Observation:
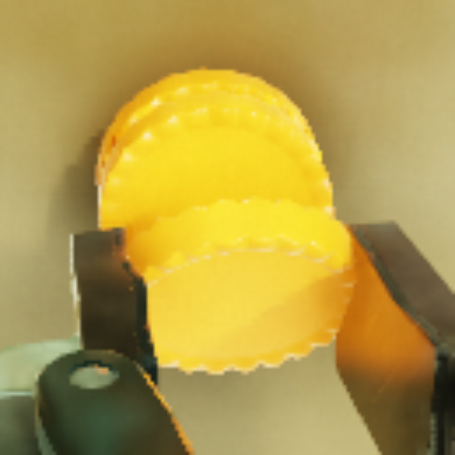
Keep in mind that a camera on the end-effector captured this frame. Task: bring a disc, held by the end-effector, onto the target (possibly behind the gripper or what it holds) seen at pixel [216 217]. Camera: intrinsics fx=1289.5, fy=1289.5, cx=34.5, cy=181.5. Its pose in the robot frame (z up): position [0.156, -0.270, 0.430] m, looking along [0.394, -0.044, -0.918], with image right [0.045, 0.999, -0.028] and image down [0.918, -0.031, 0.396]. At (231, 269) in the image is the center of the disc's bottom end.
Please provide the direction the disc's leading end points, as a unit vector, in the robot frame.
[-0.49, -0.05, -0.87]
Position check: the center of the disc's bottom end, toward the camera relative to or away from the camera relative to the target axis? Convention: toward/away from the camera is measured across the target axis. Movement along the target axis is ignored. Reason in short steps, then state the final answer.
Leading end at (231, 269), target at (216, 217)
Gap along the axis ≈ 9.5 mm
Pushed straight on, it lands at (224, 237)
Its miss has a component of 21.1 px away from the camera
Scale that way ≈ 6.56 px/mm
Offset = 21.1 / 6.56 = 3.2 mm
So: Away
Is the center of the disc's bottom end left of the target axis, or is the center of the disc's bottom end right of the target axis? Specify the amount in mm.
Right, 0.4 mm
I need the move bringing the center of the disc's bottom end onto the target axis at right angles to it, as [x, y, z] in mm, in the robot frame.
[-3.1, -1.1, 0.0]
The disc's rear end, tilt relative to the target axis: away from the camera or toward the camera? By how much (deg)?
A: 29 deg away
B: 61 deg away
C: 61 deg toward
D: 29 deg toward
A
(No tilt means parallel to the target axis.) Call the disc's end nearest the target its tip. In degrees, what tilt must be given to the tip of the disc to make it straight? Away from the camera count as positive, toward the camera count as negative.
+29°
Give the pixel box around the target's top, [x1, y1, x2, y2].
[99, 108, 334, 320]
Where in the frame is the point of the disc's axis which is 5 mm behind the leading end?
(237, 301)
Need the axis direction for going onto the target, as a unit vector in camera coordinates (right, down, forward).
[0.03, -0.40, 0.92]
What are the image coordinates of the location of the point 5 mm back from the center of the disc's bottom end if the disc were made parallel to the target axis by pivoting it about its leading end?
(236, 287)
